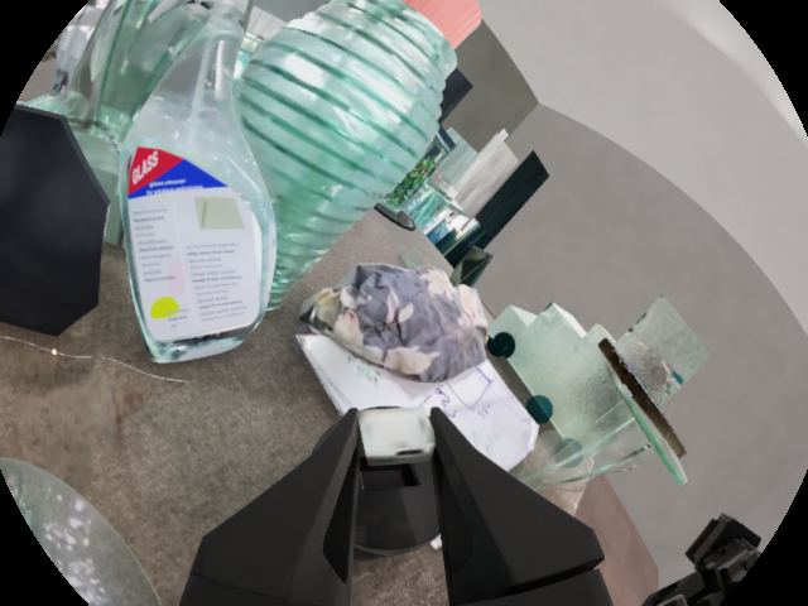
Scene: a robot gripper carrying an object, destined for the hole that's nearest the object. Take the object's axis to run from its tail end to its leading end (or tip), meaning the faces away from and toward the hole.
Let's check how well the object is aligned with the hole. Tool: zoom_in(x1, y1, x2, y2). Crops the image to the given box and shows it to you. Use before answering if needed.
zoom_in(330, 410, 460, 540)
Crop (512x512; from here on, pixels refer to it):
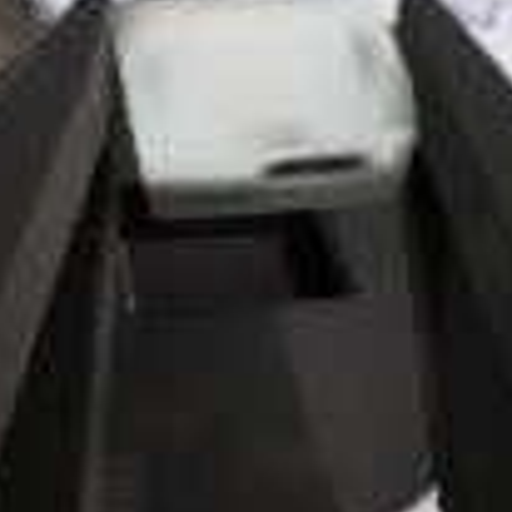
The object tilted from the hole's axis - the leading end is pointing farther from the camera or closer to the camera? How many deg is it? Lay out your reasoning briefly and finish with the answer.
If it were straight, the object would be seen about 25° from end-on
It's seen about 24° from end-on
Its tail end leans 25 - 24 = 1° closer to the camera, so its leading end points farther from the camera
Answer: 1 degree farther
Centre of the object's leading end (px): (261, 142)
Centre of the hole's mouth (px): (228, 240)
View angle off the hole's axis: 20 degrees
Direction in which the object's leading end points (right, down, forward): [-0.03, 0.78, 0.63]
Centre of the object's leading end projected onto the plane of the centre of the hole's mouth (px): (261, 239)
